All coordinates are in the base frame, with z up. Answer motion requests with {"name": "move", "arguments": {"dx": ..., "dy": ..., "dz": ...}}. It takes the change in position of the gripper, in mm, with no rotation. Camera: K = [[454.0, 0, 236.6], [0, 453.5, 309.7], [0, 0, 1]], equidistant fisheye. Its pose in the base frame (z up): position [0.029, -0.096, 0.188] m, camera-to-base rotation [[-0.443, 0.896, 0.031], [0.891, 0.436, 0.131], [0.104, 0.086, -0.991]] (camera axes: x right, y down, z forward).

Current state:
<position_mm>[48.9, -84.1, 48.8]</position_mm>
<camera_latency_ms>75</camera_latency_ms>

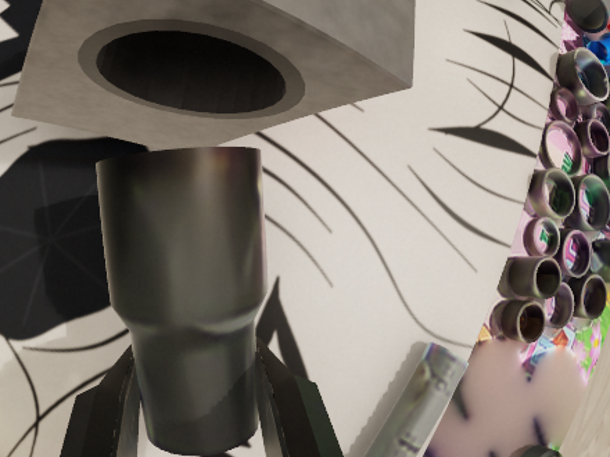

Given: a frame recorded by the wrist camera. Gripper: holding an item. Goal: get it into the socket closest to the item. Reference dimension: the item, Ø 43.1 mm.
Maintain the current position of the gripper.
{"name": "move", "arguments": {"dx": 0.0, "dy": 0.0, "dz": 0.0}}
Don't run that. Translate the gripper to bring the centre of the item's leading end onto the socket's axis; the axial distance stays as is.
{"name": "move", "arguments": {"dx": 0.0, "dy": 0.0, "dz": 12.6}}
